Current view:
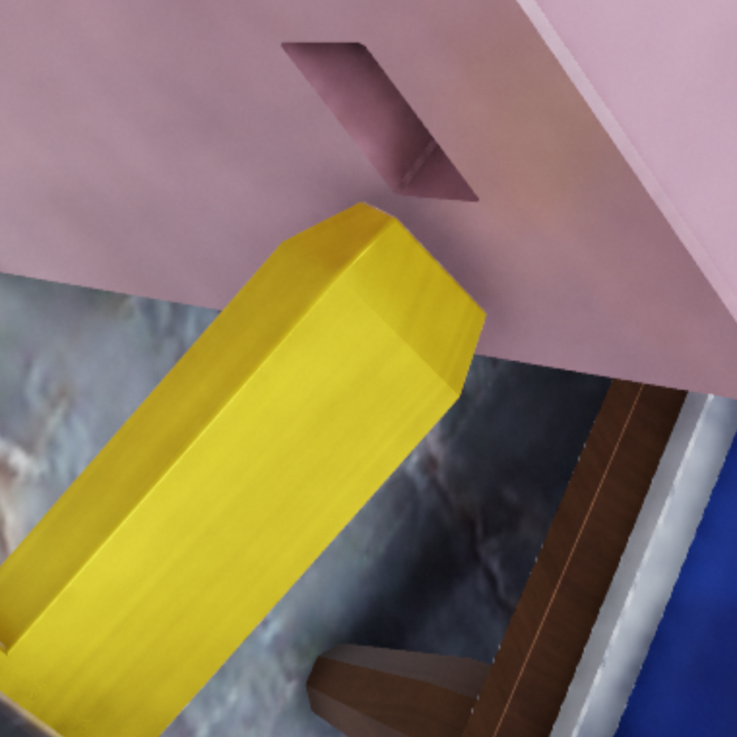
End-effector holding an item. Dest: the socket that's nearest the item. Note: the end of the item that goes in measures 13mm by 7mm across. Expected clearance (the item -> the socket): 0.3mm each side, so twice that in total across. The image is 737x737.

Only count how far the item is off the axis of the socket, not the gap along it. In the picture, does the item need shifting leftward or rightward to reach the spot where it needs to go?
It needs shifting leftward.

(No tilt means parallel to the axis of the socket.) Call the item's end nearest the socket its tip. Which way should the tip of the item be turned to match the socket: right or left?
Left

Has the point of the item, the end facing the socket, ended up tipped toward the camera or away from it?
Toward the camera

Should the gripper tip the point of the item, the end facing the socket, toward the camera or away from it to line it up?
Away from it

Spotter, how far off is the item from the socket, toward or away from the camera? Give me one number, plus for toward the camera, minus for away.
-2.8 mm

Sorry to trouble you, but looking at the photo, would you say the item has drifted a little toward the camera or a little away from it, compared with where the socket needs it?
away

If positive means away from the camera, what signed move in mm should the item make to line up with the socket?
-2.8 mm
